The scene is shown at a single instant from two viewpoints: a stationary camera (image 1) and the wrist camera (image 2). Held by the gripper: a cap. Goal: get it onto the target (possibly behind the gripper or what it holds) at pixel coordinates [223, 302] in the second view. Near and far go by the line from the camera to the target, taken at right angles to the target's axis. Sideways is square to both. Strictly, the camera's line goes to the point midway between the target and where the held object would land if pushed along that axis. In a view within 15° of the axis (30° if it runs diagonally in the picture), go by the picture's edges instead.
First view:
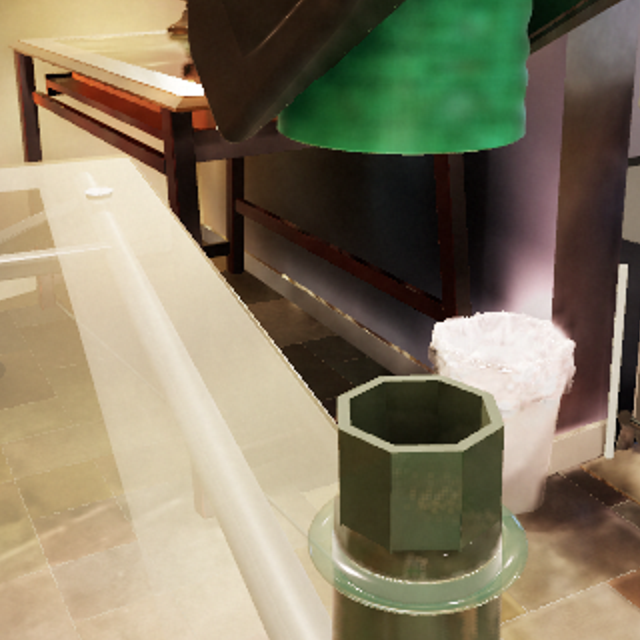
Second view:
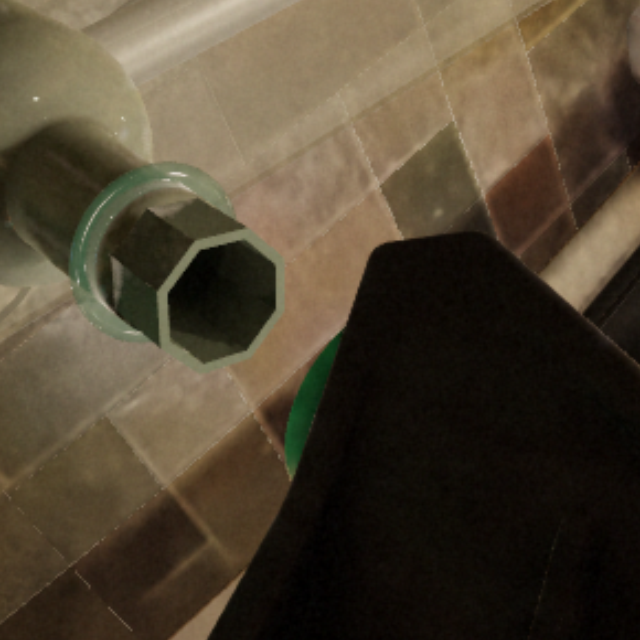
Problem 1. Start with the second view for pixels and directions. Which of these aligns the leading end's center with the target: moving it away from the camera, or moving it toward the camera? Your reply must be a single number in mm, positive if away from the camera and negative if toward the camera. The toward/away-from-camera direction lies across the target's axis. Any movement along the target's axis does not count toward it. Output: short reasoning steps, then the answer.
The second view: leading end at [384, 405], target at [223, 302]
The first view: leading end at [399, 130], target at [418, 410]
Let g be the gap along the axis, d the offset away from the second view's camera, and s the offset downward in the second view
s ≈ -0.4 mm
In the second view it looks 19.4 mm out along the axis: 0.65 g + 0.76 d = 19.4
In the first view it looks 28.8 mm out along the axis: 0.89 g + 0.37 d - 0.28 s = 28.8
Solving: g = 33.6 mm, d = -3.2 mm
=> 3.2

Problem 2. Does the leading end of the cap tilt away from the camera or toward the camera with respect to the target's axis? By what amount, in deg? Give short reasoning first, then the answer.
If it were straight, the cap would be seen about 51° from end-on
It's seen about 52° from end-on
Its rear end leans 52 - 51 = 1° away from the camera, so its leading end points toward the camera
=> Toward, 1 degree
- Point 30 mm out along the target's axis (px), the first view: [421, 159]
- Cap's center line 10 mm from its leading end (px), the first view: [402, 32]
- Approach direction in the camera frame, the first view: [0.02, 0.95, 0.31]
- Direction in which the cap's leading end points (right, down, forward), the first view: [-0.01, 0.95, 0.30]
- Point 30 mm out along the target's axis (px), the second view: [376, 404]
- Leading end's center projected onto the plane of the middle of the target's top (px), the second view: [210, 288]
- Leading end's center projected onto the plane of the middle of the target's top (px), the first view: [398, 418]
